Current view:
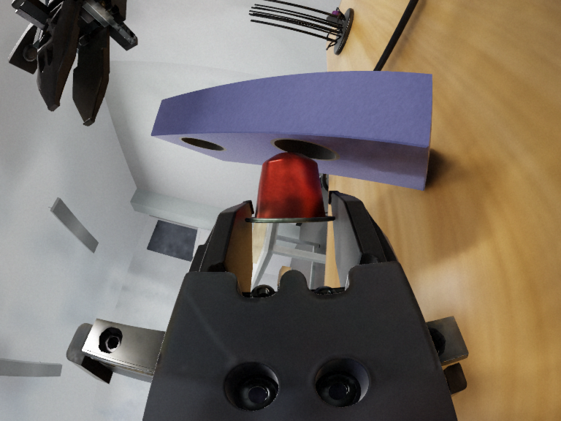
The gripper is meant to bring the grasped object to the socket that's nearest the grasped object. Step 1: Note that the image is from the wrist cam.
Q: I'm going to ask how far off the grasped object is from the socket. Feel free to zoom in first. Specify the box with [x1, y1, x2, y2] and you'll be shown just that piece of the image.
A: [210, 80, 370, 240]
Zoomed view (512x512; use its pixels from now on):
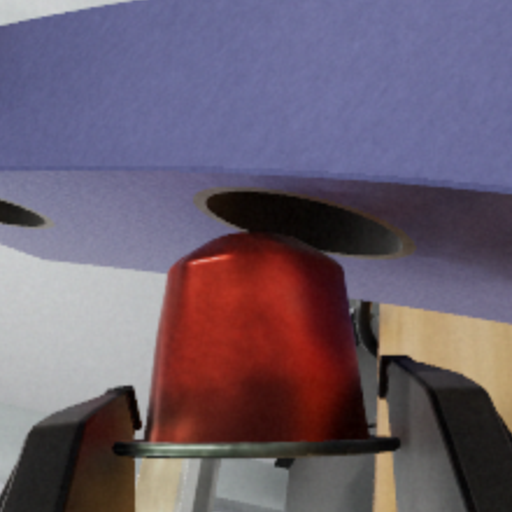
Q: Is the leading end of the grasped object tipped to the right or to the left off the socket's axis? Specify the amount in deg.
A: left, 14°
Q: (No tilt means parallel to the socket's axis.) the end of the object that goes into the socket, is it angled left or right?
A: left
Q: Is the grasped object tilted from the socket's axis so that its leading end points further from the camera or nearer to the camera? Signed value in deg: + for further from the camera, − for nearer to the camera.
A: 1
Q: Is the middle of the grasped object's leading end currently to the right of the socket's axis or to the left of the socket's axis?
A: left
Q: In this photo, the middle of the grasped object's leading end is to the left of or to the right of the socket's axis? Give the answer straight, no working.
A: left
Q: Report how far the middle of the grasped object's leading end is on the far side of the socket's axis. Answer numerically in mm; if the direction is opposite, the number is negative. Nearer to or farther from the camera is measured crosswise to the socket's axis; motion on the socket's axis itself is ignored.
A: -4
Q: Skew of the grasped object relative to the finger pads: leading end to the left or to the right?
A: right
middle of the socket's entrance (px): (303,225)
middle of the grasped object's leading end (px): (252,241)
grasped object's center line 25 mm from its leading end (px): (256,433)
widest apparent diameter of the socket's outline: 201 px
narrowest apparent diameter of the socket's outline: 48 px
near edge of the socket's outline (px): (313,200)
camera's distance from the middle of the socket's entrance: 11.0 cm
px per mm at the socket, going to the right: 7.3
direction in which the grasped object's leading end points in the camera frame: [-0.02, -1.00, 0.00]
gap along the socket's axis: 5 mm
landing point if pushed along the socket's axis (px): (260,208)
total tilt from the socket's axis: 14°
